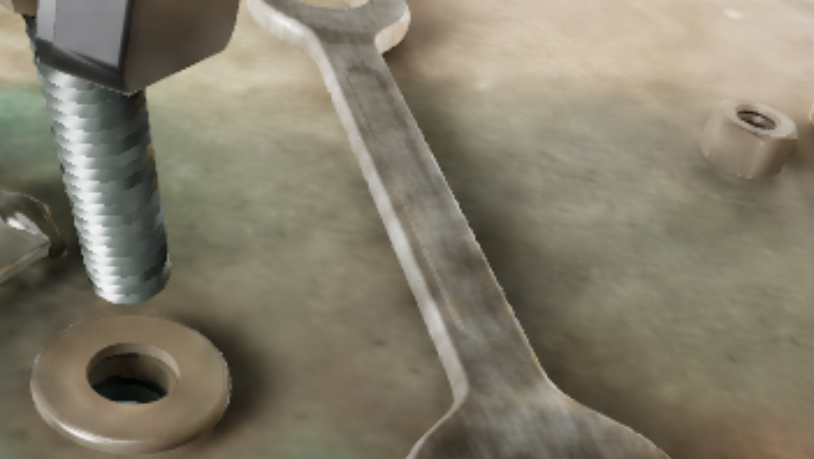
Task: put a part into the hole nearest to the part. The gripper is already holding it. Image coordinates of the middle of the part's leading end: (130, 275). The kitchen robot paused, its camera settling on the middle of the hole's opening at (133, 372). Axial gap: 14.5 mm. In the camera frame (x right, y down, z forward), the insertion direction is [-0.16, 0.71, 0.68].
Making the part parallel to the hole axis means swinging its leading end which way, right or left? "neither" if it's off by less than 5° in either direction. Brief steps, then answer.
Leading end at (130, 275)
20 mm back along its center line: (104, 144)
If it were straight, that would be at (134, 113)
The difference has a component of 28.1 px left
At about 10.55 px/mm, that's 28.1 / 10.55 = 2.7 mm
Its back end leans asin(2.7 / 20) = 8° that way, so its leading end points right
Answer: left
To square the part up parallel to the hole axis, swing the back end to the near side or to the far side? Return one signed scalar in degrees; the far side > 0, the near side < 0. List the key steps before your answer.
If it were straight, the part would be seen about 53° from end-on
It's seen about 39° from end-on
Its back end leans 53 - 39 = 14° to the near side, so its leading end points to the far side
Answer: 14
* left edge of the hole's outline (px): (85, 371)
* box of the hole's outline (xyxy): [85, 342, 179, 405]
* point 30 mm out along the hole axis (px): (138, 155)
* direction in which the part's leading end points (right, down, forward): [-0.05, 0.51, 0.86]
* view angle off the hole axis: 48°
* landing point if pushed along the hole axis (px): (128, 371)
